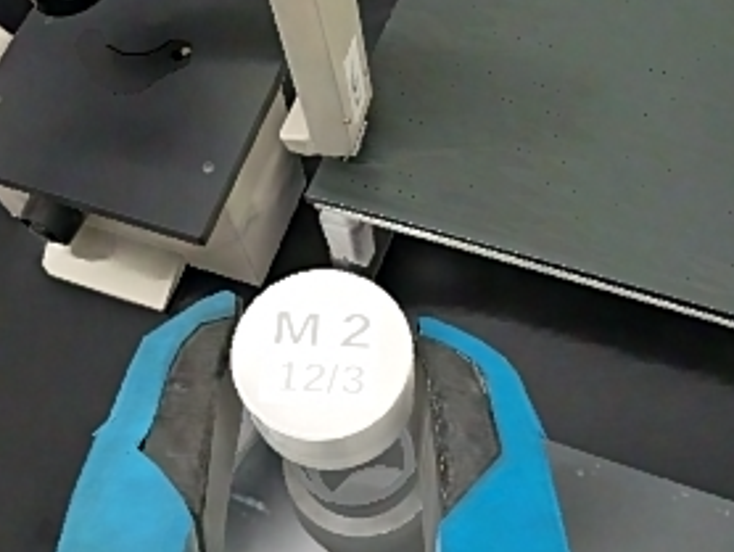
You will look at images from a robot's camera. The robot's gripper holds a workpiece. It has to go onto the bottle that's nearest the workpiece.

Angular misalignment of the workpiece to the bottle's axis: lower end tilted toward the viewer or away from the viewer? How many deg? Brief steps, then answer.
Lower end at (331, 387)
20 mm back along its center line: (323, 361)
If it were straight, that would be at (322, 361)
The difference has a component of 0.4 px toward the viewer
At about 4.19 px/mm, that's 0.4 / 4.19 = 0.1 mm
Its back end leans asin(0.1 / 20) = 0° that way
Answer: 0 deg
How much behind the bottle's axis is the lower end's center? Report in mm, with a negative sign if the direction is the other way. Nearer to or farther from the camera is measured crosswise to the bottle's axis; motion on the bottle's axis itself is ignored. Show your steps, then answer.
Lower end at (331, 387), bottle at (353, 437)
Gap along the axis ≈ 9.8 mm
Pushed straight on, it lands at (335, 398)
Its miss has a component of 42.8 px away from the viewer
Scale that way ≈ 3.74 px/mm
Offset = 42.8 / 3.74 = 11.4 mm
Answer: 11.4
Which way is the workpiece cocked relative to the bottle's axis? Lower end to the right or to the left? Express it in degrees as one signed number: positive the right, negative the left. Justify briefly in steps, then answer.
Lower end at (331, 387)
20 mm back along its center line: (323, 361)
If it were straight, that would be at (322, 361)
The difference has a component of 1.2 px to the right
At about 4.49 px/mm, that's 1.2 / 4.49 = 0.3 mm
Its back end leans asin(0.3 / 20) = 1° that way, so its lower end points to the left
Answer: -1
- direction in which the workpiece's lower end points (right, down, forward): [0.17, 0.46, 0.87]
